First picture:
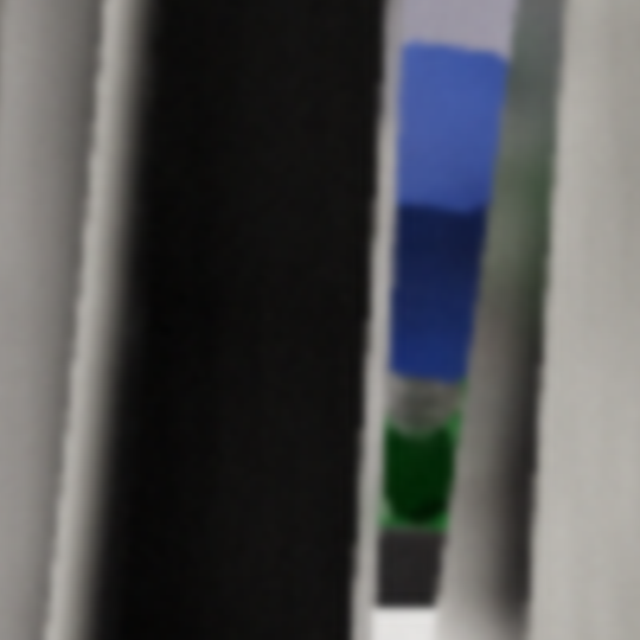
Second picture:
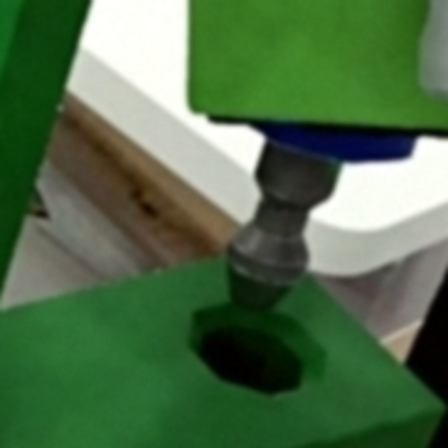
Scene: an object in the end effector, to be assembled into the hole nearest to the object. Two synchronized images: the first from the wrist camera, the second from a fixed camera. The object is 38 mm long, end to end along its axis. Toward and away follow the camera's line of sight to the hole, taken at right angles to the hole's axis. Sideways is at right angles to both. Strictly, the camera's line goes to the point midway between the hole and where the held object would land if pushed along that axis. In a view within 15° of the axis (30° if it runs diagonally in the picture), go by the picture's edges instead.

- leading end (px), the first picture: (417, 420)
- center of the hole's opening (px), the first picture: (412, 463)
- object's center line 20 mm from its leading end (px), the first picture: (428, 273)
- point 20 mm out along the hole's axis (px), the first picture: (376, 351)
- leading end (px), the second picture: (249, 305)
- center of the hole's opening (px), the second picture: (256, 347)
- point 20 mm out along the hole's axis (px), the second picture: (331, 161)
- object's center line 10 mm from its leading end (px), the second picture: (286, 201)
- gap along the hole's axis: 2.6 mm
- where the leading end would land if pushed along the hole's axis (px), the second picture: (240, 328)
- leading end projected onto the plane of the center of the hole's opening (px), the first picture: (421, 434)

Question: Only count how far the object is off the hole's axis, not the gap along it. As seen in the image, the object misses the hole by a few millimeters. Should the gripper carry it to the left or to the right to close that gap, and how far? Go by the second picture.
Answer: To the right, 1.9 mm

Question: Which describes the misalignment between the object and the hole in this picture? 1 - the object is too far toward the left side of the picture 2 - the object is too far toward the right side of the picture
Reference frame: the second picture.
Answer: 1

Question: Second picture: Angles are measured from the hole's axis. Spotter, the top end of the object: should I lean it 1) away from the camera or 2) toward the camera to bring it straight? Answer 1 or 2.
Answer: 2

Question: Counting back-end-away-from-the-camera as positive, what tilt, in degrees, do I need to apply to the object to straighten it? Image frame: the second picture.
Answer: -13.1 degrees

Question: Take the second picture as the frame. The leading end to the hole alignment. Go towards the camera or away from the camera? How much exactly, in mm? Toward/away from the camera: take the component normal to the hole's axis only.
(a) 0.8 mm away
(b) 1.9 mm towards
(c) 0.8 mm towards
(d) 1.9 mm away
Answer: b

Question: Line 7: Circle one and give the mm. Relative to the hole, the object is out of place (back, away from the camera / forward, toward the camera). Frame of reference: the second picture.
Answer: Back, away from the camera, 1.9 mm

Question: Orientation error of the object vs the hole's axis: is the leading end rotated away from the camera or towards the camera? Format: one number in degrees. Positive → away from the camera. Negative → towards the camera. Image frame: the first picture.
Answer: -4.8

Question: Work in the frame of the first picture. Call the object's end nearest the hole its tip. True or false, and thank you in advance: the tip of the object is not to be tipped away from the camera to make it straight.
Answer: False
